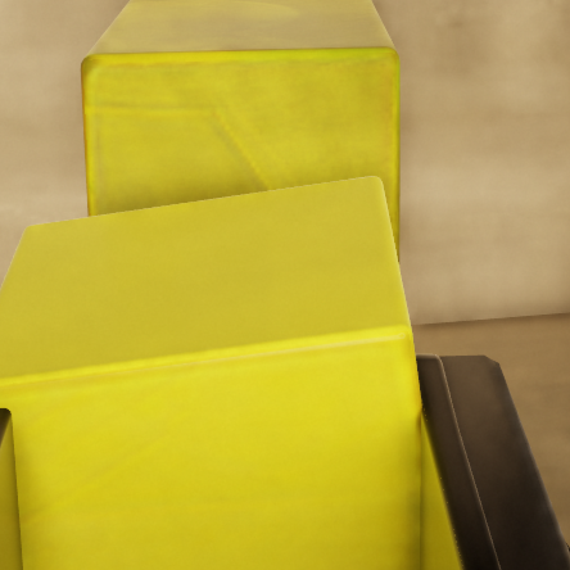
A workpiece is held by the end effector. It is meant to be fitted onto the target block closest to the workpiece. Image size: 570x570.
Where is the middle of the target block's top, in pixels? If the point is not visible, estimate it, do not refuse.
(242, 207)
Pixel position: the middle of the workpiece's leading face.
(228, 356)
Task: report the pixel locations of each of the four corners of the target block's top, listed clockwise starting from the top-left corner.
(76, 55), (402, 47), (401, 352), (93, 356)
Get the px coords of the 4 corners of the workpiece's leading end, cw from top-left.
(22, 223), (380, 172), (422, 481), (92, 523)
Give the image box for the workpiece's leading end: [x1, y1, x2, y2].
[22, 172, 422, 523]
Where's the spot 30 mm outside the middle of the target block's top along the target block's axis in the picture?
(233, 315)
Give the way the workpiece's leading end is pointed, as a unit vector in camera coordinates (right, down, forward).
[0.03, -0.37, 0.93]
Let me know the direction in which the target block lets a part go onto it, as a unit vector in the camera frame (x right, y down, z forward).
[0.03, -0.26, 0.97]
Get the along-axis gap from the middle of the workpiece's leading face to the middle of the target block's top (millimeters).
15 mm
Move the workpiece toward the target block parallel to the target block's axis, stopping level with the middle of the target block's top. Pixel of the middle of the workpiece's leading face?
(233, 299)
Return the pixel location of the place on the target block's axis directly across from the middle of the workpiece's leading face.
(238, 255)
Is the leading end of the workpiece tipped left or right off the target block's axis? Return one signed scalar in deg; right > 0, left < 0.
-1
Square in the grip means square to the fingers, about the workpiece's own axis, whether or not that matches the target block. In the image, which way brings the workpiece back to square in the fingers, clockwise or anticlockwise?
clockwise
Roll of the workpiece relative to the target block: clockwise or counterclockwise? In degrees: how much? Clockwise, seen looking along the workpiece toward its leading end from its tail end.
Counterclockwise, 8°
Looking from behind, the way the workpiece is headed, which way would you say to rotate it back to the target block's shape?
Clockwise.
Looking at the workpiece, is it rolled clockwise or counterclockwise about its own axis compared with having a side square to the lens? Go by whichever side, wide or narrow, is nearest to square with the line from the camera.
Counterclockwise
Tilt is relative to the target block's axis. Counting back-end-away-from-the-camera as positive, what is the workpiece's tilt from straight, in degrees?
6 degrees
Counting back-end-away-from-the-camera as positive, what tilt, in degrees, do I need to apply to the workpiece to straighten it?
-6 degrees
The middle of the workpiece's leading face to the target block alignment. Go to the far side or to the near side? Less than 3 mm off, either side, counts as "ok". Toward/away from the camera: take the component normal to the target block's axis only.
Near side
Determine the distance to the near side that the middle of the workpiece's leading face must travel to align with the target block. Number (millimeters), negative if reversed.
+9
